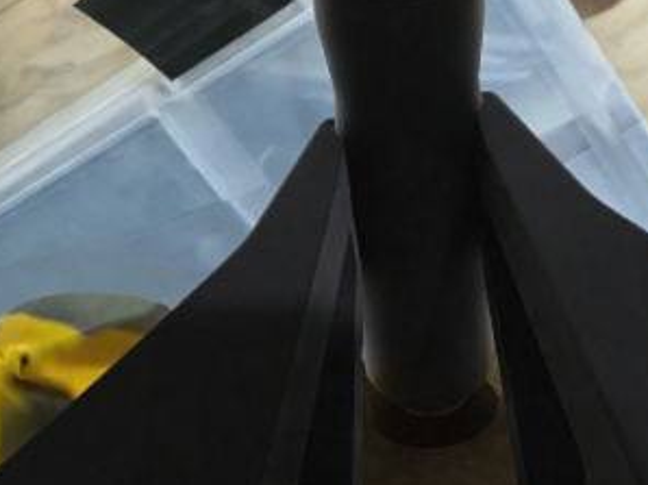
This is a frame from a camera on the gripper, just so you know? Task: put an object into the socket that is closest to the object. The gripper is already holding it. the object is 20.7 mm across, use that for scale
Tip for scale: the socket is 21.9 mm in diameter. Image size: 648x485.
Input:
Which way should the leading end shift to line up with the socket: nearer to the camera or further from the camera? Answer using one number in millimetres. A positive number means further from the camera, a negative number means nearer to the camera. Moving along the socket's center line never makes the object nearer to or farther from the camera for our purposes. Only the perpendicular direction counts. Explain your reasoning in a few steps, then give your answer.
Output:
Leading end at [430, 381], socket at [433, 405]
Gap along the axis ≈ 4.2 mm
Pushed straight in, it lands at [432, 399]
Its miss has a component of 6.0 px further from the camera
Scale that way ≈ 3.71 px/mm
Offset = 6.0 / 3.71 = 1.6 mm
Answer: -1.6
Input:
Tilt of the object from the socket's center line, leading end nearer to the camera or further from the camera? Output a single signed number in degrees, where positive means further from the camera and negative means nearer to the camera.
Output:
19
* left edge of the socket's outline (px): [367, 409]
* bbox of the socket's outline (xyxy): [368, 365, 498, 448]
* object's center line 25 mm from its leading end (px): [424, 299]
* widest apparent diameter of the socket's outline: 130 px
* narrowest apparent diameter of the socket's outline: 82 px
